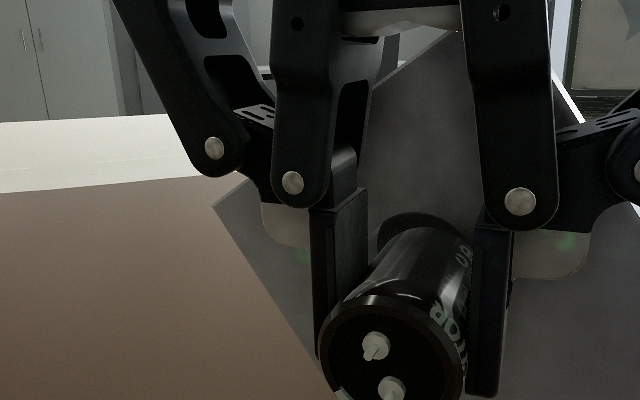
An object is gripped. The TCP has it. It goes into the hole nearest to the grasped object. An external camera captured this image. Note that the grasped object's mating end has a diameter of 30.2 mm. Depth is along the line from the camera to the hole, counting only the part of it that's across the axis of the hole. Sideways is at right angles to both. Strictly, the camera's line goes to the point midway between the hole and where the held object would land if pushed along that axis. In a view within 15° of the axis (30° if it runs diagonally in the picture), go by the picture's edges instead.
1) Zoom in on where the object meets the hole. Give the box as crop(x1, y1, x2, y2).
crop(300, 100, 600, 400)
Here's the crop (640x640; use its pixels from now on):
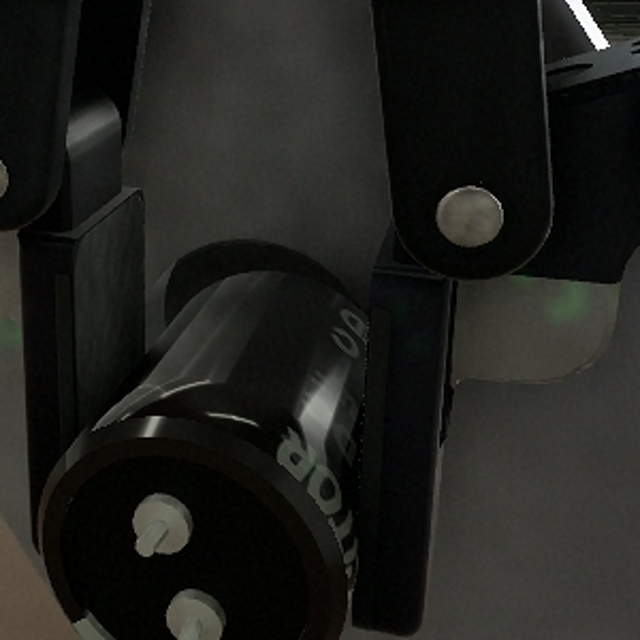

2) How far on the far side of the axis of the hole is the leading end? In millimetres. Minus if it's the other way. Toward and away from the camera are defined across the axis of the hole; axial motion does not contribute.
0

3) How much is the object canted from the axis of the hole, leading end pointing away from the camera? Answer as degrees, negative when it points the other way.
1
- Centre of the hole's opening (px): (252, 351)
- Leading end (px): (277, 379)
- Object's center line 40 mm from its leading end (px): (189, 548)
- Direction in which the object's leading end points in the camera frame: [0.41, -0.27, 0.87]
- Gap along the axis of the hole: 3 mm
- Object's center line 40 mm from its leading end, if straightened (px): (185, 555)
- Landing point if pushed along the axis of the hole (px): (282, 371)
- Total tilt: 1°
